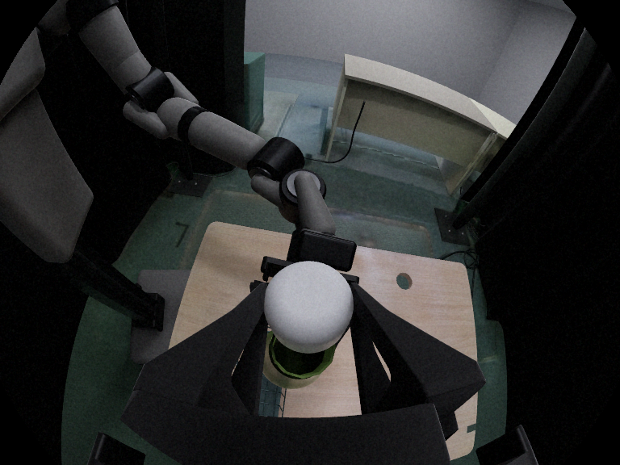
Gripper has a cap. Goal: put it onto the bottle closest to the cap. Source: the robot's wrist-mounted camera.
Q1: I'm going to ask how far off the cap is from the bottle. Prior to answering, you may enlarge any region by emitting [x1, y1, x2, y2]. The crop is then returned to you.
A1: [200, 190, 400, 390]
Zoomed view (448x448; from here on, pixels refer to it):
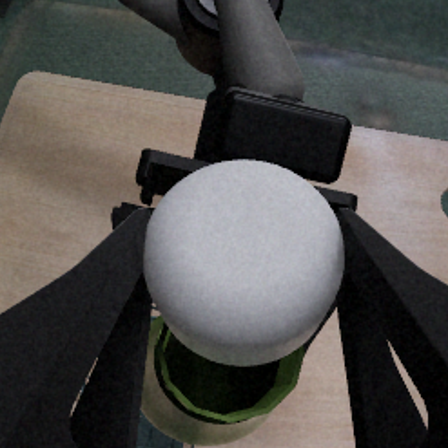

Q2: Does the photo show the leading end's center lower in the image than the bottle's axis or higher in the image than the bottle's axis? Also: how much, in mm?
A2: 16.8 mm higher

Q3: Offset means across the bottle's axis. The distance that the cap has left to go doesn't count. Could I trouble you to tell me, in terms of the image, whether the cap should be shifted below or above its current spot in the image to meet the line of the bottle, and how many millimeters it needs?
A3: Below, 16.8 mm

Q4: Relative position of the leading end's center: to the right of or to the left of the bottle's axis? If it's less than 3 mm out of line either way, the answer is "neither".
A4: neither

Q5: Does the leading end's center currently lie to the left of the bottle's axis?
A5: No

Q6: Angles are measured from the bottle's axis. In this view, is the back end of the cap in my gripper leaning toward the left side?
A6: Yes

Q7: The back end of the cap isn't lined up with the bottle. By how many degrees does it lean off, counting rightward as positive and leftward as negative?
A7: -7°

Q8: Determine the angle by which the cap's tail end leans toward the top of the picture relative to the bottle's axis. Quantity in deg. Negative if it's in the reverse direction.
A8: 5

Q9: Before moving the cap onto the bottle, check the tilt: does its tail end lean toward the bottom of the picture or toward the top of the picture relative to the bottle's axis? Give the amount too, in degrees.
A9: 5° up
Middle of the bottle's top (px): (232, 350)
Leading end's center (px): (243, 280)
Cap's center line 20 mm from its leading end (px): (244, 251)
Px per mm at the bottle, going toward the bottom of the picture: 3.8
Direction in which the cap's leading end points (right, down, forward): [-0.02, 0.61, 0.79]
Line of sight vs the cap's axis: 18°
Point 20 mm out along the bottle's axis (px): (242, 342)

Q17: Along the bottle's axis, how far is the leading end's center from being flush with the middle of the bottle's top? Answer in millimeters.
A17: Can't tell exactly from nearly end-on: about 0 to 13 mm. A side view would help.
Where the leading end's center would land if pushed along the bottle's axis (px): (238, 287)
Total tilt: 8°
